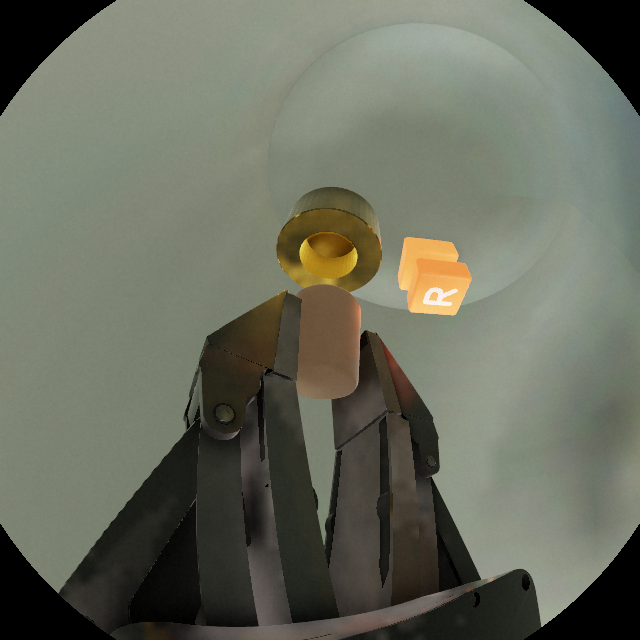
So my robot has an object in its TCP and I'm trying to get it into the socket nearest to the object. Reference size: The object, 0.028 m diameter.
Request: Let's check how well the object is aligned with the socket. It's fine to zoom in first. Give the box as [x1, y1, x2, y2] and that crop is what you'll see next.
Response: [220, 160, 490, 430]
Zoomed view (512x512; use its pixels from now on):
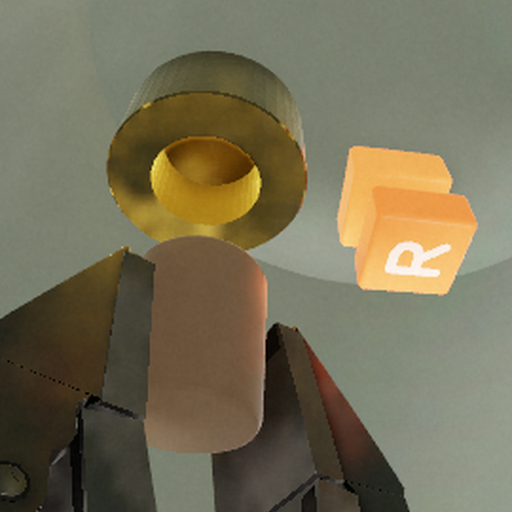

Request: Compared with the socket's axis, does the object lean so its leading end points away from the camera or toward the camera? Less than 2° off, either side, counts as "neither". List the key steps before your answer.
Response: If it were straight, the object would be seen about 47° from end-on
It's seen about 48° from end-on
Its tail end leans 48 - 47 = 1° away from the camera, so its leading end points toward the camera
So: neither

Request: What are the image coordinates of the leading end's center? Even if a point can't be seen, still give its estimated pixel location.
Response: [200, 280]

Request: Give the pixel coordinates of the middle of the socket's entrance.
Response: [205, 183]

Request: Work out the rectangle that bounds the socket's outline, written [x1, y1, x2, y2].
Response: [151, 136, 260, 224]

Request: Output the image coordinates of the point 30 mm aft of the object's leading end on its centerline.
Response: [182, 405]

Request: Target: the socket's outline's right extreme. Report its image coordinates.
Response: [259, 192]

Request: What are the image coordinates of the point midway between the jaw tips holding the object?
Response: [184, 343]

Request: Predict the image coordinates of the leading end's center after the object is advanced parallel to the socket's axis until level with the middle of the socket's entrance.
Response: [215, 184]

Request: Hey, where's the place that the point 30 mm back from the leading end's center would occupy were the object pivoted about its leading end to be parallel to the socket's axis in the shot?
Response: [181, 404]

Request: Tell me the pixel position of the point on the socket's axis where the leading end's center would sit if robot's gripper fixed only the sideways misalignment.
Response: [188, 278]
